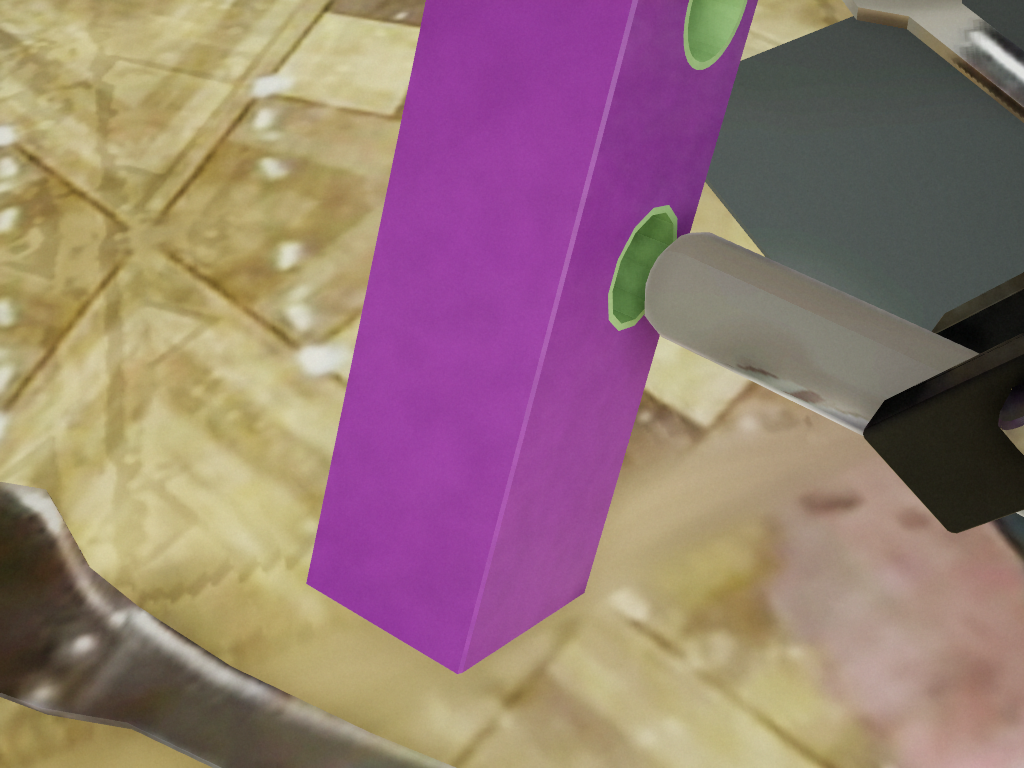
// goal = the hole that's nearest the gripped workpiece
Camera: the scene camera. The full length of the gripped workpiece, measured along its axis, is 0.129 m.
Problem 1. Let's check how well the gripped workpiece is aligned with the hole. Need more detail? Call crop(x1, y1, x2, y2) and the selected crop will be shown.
crop(610, 110, 1020, 520)
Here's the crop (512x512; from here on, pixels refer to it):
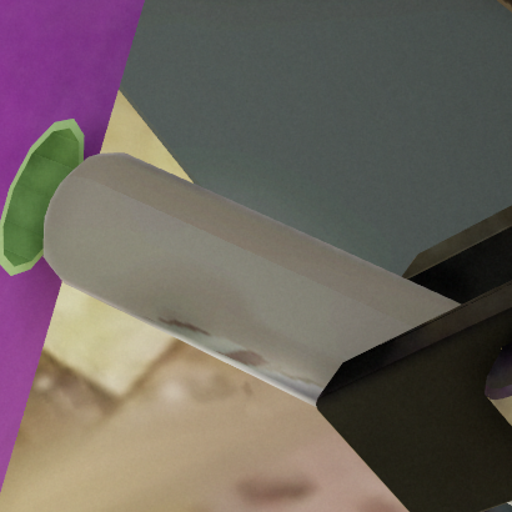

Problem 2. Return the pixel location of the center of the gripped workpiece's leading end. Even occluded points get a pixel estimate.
(58, 200)

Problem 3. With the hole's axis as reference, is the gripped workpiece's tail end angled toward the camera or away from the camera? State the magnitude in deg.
2° away

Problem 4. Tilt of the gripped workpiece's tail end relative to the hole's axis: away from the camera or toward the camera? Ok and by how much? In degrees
2° away

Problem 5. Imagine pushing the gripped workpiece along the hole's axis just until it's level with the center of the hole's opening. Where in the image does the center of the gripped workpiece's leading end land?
(43, 194)

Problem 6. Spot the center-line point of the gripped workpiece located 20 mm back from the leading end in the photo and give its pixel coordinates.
(183, 260)

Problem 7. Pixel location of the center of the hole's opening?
(42, 197)

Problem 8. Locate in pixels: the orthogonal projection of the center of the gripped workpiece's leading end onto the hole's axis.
(56, 203)

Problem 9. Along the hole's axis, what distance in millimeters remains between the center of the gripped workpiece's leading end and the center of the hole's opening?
2 mm

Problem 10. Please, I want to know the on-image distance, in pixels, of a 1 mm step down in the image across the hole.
7.2

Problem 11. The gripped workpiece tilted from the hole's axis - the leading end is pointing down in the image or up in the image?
Up

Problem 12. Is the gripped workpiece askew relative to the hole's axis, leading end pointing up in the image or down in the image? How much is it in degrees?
3° up
